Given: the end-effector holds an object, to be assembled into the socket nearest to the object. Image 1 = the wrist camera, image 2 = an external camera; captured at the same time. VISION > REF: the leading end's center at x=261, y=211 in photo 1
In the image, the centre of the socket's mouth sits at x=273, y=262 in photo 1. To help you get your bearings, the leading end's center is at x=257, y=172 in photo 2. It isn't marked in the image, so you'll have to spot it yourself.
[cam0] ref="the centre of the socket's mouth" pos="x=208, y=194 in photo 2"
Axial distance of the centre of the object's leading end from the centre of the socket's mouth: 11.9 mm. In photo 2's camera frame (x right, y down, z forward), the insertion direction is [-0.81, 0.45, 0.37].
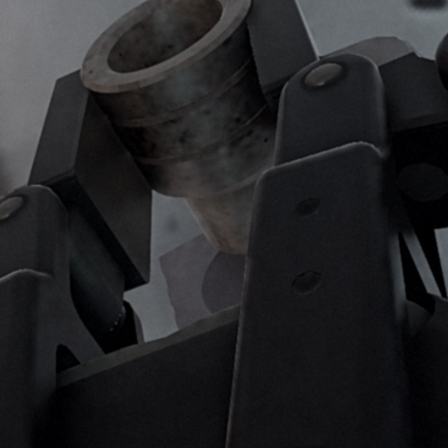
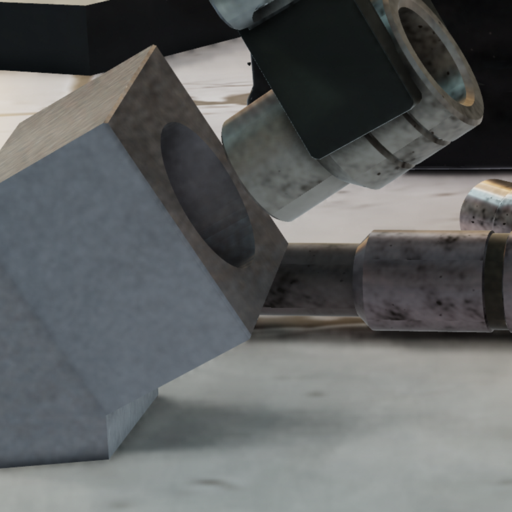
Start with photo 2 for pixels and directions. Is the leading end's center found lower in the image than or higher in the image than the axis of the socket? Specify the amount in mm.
0.8 mm lower
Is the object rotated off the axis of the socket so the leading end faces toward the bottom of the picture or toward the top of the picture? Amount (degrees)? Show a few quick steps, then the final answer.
Leading end at x=257, y=172
30 mm back along its center line: x=382, y=88
If it were straight, that would be at x=389, y=98
The difference has a component of 12.0 px toward the top of the picture
At about 5.36 px/mm, that's 12.0 / 5.36 = 2.2 mm
Its tail end leans asin(2.2 / 30) = 4° that way, so its leading end points toward the bottom of the picture
Final answer: 4 degrees down
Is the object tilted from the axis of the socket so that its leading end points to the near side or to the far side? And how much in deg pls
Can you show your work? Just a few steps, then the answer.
If it were straight, the object would be seen about 71° from end-on
It's seen about 69° from end-on
Its tail end leans 71 - 69 = 2° to the near side, so its leading end points to the far side
Final answer: 2 degrees to the far side
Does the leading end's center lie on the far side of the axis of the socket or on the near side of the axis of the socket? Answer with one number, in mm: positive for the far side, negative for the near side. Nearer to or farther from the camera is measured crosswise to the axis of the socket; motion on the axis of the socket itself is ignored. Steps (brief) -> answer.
Photo 2: leading end at x=257, y=172, socket at x=208, y=194
Photo 1: leading end at x=261, y=211, socket at x=273, y=262
Let g be the gap along the axis, d the offset away from photo 2's camera, and s the offset downward in photo 2
s ≈ 0.8 mm
In photo 2 it looks 10.2 mm out along the axis: 0.94 g + 0.35 d = 10.2
In photo 1 it looks 2.8 mm across the axis (right is positive): -0.97 d + 0.26 s = 2.8
Solving: g = 11.8 mm, d = -2.7 mm
Final answer: -2.7
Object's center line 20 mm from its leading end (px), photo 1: x=218, y=132
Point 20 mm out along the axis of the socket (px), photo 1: x=230, y=187
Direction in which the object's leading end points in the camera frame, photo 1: [0.42, 0.73, 0.53]
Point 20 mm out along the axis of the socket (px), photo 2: x=294, y=146
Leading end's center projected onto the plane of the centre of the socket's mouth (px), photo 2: x=206, y=200
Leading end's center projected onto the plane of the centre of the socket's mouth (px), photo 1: x=286, y=255
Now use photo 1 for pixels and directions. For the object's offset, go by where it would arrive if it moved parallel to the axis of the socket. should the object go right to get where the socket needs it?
no
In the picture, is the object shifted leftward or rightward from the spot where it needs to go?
It's shifted rightward.
